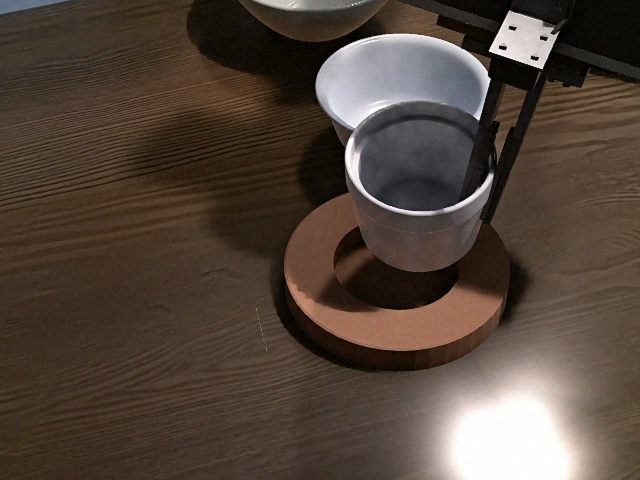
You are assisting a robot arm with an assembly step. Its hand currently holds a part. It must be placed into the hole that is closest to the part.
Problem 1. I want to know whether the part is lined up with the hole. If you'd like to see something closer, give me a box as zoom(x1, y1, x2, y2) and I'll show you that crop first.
zoom(210, 40, 540, 370)
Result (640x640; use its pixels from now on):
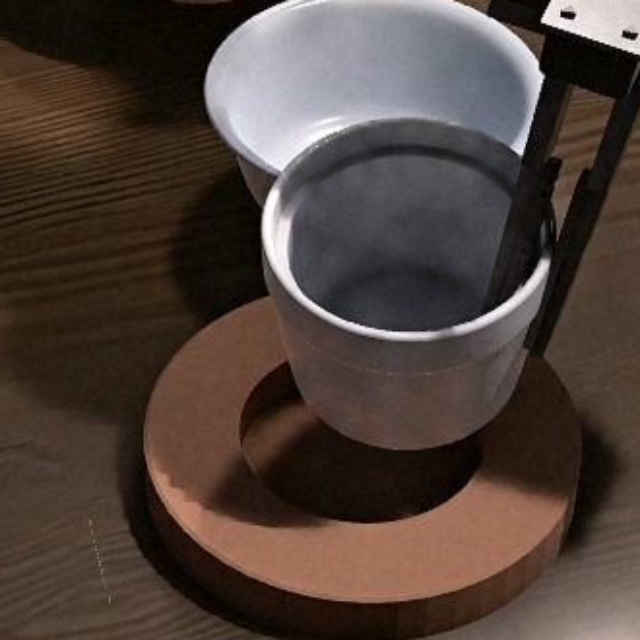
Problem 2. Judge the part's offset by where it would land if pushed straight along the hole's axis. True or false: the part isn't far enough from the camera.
False
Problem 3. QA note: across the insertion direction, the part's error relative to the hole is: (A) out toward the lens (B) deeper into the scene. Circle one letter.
B
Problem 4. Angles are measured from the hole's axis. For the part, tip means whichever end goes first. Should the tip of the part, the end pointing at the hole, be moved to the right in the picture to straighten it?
No
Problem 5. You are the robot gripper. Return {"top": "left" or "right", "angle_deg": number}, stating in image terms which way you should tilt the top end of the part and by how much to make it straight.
{"top": "right", "angle_deg": 2}
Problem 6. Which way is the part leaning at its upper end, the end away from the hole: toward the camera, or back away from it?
Toward the camera
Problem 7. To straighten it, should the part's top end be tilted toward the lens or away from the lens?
Away from the lens, 8 degrees.
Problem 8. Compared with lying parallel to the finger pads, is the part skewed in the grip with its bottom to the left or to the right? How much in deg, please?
right, 6 degrees
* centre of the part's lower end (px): (405, 360)
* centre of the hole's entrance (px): (362, 430)
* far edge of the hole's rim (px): (368, 344)
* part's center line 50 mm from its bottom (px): (407, 257)
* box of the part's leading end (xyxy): [294, 274, 517, 452]
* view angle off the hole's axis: 43 degrees
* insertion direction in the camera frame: [0.01, 0.70, 0.71]
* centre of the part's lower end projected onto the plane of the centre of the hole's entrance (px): (402, 400)
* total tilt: 8 degrees
